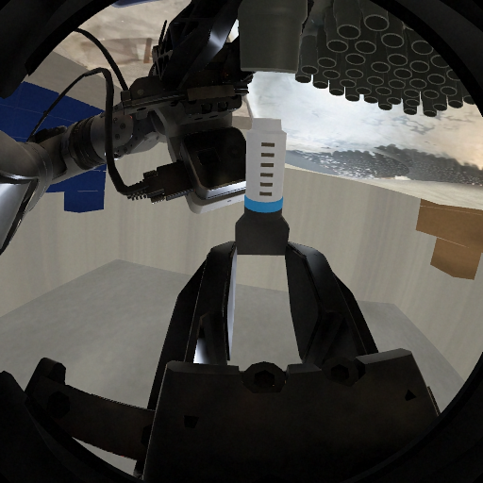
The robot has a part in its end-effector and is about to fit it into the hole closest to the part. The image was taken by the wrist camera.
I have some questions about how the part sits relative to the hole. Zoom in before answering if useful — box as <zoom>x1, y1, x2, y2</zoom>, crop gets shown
<zoom>140, 50, 370, 280</zoom>
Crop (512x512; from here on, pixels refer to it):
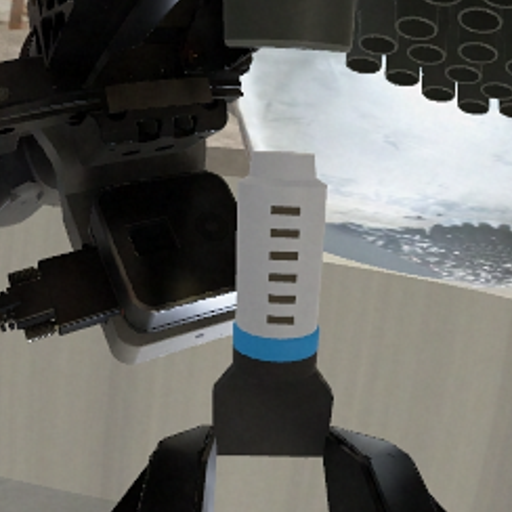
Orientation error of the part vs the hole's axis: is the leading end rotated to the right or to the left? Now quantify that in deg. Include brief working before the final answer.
Leading end at [283, 152]
50 mm back along its center line: [271, 417]
If it were straight, that would be at [270, 395]
The difference has a component of 1.8 px to the right
At about 4.92 px/mm, that's 1.8 / 4.92 = 0.4 mm
Its back end leans asin(0.4 / 50) = 0° that way
Answer: 0°
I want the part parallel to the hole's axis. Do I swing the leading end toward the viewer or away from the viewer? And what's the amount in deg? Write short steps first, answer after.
Leading end at [283, 152]
50 mm back along its center line: [271, 417]
If it were straight, that would be at [270, 395]
The difference has a component of 23.8 px toward the viewer
At about 3.14 px/mm, that's 23.8 / 3.14 = 7.6 mm
Its back end leans asin(7.6 / 50) = 9° that way, so its leading end points away from the viewer
Answer: toward, 9°
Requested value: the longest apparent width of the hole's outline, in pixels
112 px
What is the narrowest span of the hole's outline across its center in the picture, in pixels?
2 px
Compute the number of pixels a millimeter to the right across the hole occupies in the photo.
6.1
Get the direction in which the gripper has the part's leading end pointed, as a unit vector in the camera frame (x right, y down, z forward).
[0.00, -0.84, -0.55]
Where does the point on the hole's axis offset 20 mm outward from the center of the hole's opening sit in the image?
[284, 156]
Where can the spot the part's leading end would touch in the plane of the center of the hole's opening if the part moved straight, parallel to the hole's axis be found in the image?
[286, 46]
